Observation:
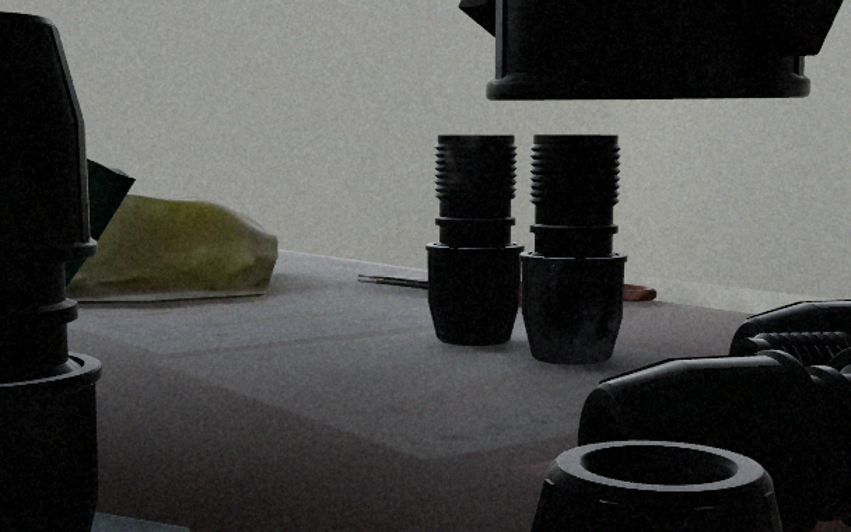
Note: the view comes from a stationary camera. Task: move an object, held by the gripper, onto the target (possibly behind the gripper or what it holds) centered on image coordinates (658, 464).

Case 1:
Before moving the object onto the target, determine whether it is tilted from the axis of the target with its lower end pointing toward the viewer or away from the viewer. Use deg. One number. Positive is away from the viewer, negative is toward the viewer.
2

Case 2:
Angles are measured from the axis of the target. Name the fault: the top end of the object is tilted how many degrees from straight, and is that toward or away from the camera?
2 degrees toward the camera

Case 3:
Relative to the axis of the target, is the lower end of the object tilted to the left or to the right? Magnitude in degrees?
0°

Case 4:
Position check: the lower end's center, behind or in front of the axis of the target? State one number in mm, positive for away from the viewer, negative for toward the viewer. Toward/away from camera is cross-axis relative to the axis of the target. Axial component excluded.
-4.3

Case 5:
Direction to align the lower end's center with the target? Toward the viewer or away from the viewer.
Away

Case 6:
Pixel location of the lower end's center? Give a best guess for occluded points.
(644, 98)

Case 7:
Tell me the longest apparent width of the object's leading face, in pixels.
323

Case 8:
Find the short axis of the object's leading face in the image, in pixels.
3

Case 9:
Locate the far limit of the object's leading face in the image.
(645, 98)

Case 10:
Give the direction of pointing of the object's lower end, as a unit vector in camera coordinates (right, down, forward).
[0.01, 0.98, 0.18]

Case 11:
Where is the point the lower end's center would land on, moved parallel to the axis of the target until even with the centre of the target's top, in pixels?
(633, 469)

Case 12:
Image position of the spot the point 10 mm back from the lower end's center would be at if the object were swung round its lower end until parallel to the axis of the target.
(646, 29)
